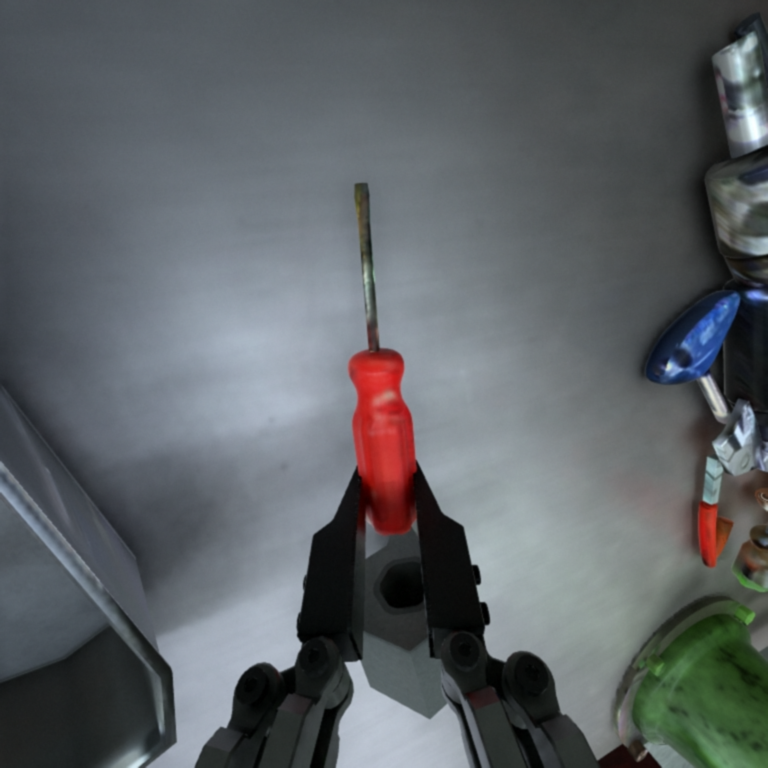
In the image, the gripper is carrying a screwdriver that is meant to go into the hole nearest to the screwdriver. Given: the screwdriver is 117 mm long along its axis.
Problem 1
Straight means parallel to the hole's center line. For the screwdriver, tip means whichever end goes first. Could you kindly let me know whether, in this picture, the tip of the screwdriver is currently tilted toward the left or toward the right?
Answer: The tip is tilted toward the left.
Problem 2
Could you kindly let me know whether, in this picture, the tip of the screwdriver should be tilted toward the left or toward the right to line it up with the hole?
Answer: The tip should be tilted toward the right.
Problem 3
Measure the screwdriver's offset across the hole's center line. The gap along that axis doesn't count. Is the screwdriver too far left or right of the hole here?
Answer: right
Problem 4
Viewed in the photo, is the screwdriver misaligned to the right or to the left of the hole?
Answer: Right
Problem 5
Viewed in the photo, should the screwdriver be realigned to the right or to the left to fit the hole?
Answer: Left
